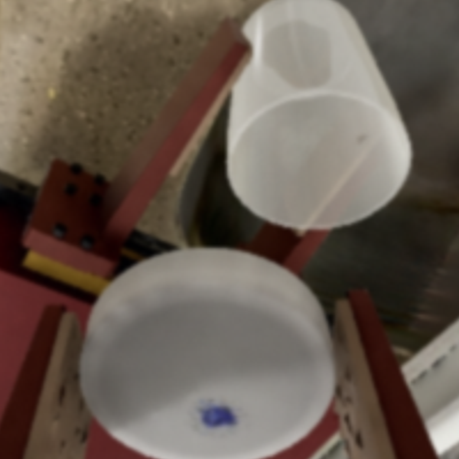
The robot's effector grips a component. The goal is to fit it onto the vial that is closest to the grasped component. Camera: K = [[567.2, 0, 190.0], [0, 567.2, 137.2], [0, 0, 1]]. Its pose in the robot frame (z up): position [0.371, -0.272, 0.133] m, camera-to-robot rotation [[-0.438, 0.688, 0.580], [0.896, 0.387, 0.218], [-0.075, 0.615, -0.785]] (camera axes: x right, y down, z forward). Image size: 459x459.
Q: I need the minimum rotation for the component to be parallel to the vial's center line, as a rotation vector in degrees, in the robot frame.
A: [-3, 13, 0]
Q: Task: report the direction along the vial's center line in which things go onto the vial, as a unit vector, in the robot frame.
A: [0.00, 0.00, -1.00]
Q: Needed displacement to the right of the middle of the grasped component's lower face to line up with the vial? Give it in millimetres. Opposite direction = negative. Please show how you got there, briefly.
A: Leading end at (207, 344), vial at (317, 167)
Gap along the axis ≈ 37.7 mm
Pushed straight on, it lands at (215, 198)
Its miss has a component of 103.1 px to the left
Scale that way ≈ 4.46 px/mm
Offset = 103.1 / 4.46 = 23.1 mm
Final answer: +23.1
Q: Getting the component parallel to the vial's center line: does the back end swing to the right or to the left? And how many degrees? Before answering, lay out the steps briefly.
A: Leading end at (207, 344)
10 mm back along its center line: (207, 390)
If it were straight, that would be at (204, 398)
The difference has a component of 4.7 px to the right
At about 5.98 px/mm, that's 4.7 / 5.98 = 0.8 mm
Its back end leans asin(0.8 / 10) = 5° that way, so its leading end points to the left
Final answer: 5° left
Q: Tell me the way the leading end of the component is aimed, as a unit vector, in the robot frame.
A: [0.22, 0.05, -0.97]
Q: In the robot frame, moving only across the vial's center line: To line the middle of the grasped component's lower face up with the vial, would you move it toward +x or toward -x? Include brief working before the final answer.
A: Move to the right ≈ 23.1 mm, along [-0.54, 0.84, 0.00]
Move away from the viewer ≈ -8.6 mm, along [0.84, 0.54, 0.00]
x: 23.1 × -0.54 + -8.6 × 0.84 = -19.7 mm
Final answer: -x
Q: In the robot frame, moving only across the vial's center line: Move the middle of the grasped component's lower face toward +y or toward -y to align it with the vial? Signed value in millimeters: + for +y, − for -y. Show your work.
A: Move to the right ≈ 23.1 mm, along [-0.54, 0.84, 0.00]
Move away from the viewer ≈ -8.6 mm, along [0.84, 0.54, 0.00]
y: 23.1 × 0.84 + -8.6 × 0.54 = 14.8 mm
Final answer: +14.8
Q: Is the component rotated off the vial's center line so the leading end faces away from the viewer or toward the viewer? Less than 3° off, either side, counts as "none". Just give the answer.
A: away
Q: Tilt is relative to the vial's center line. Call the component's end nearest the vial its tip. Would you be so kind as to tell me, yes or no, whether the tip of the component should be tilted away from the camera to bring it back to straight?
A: No
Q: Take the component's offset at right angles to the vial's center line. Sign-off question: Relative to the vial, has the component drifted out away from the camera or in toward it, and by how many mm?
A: Out away from the camera, 8.6 mm
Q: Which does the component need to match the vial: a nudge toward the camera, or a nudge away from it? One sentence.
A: It needs a nudge toward the camera.
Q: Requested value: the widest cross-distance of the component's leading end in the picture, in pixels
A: 241
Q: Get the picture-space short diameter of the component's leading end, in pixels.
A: 180
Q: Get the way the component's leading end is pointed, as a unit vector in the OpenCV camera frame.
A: [0.02, -0.43, 0.90]
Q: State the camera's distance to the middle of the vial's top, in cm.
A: 12.7 cm
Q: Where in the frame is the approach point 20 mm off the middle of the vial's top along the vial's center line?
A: (328, 236)
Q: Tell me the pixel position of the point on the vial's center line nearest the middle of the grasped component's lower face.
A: (340, 315)
